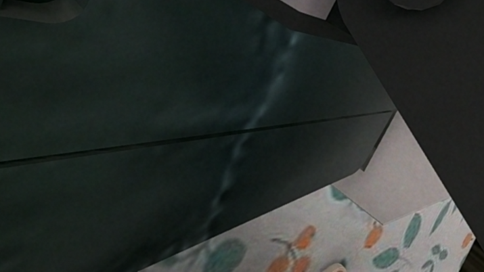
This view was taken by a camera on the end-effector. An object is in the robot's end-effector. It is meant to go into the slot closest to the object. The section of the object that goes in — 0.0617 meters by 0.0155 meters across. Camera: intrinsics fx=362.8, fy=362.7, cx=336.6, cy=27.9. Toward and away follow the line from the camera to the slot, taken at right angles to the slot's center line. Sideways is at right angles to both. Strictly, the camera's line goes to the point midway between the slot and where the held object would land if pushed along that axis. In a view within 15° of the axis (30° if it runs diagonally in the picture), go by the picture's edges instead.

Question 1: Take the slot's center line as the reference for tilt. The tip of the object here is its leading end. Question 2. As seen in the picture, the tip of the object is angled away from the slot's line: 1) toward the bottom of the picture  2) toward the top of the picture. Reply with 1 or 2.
1
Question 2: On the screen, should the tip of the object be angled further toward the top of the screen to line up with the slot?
Yes
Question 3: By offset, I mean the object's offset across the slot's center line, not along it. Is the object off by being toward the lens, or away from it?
Toward the lens, 1.4 mm.
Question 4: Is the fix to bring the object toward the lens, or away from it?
Away from the lens, 1.4 mm.
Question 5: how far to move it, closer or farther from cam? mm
farther, 1.4 mm
